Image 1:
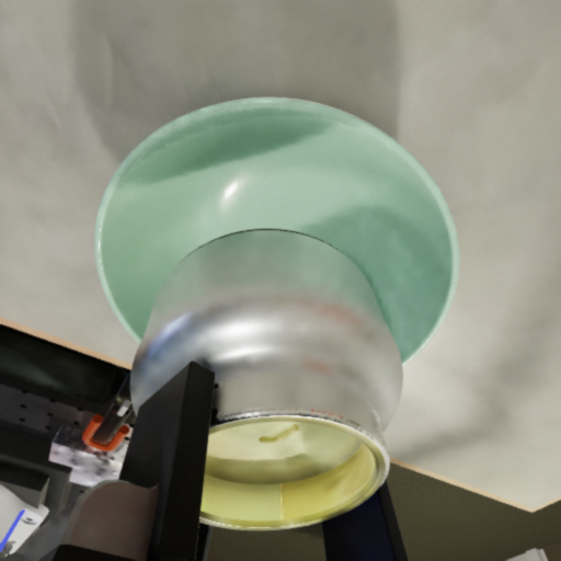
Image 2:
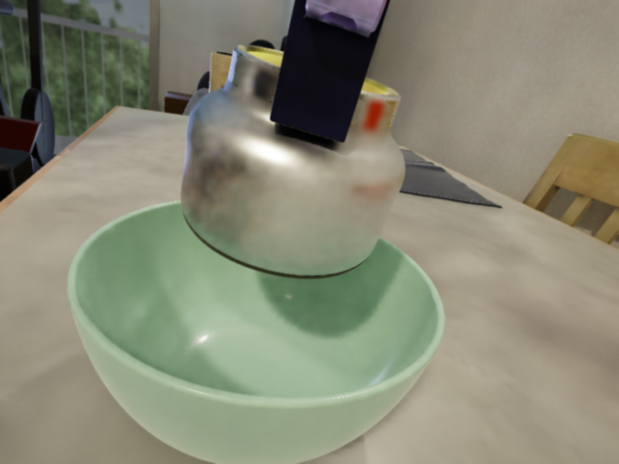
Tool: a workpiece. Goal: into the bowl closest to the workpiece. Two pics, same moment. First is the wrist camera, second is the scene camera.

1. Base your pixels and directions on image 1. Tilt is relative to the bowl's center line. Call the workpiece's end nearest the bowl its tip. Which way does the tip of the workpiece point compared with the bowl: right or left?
Left
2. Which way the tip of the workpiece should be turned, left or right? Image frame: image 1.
It should be turned to the right.
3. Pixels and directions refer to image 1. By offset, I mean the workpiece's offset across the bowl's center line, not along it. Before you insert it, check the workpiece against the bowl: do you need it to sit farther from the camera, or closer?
Farther
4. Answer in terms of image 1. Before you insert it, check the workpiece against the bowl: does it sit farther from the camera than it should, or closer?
Closer
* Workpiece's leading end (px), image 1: (266, 319)
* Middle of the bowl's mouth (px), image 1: (272, 293)
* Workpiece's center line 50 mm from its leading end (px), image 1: (271, 443)
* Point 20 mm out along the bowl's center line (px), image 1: (267, 325)
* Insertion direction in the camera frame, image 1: [0.07, -0.58, 0.81]
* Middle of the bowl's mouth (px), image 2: (271, 259)
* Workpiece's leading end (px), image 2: (280, 219)
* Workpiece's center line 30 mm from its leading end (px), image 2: (298, 152)
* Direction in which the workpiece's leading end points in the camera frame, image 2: [-0.26, 0.83, 0.49]
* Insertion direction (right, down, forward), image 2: [-0.18, 0.90, 0.40]
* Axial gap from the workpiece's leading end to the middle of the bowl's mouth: 0.0188 m
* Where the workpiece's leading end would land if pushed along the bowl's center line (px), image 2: (274, 257)
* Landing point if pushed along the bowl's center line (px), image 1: (270, 290)
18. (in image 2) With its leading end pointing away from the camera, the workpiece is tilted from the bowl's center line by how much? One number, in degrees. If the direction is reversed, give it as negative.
+6
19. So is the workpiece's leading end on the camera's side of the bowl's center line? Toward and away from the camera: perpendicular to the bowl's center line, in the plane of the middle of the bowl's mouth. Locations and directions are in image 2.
No
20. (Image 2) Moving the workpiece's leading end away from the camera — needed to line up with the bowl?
No
